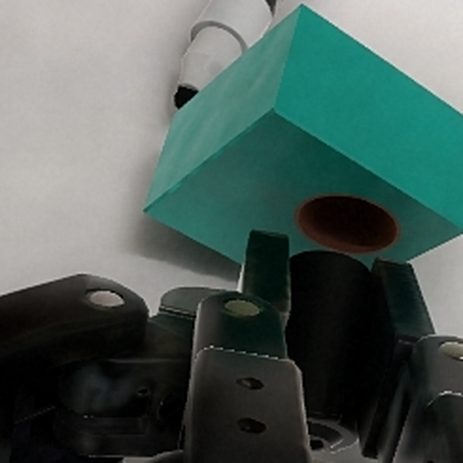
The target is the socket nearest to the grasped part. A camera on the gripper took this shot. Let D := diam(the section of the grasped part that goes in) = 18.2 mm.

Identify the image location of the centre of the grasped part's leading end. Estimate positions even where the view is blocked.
[328, 271]
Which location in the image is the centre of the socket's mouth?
[347, 225]
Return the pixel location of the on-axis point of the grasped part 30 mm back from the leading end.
[307, 422]
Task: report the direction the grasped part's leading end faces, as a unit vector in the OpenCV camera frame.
[0.09, -0.87, 0.48]
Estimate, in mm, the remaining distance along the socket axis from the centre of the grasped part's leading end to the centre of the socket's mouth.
7.8 mm
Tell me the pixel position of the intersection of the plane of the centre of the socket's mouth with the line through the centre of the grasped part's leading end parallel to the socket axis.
[335, 236]
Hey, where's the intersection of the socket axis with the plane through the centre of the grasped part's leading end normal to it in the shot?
[341, 260]
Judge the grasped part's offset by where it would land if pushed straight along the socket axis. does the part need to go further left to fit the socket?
no
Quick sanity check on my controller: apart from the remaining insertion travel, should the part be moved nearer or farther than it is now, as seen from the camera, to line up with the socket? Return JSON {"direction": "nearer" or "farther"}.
{"direction": "nearer"}
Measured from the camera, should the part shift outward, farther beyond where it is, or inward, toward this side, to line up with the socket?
Inward
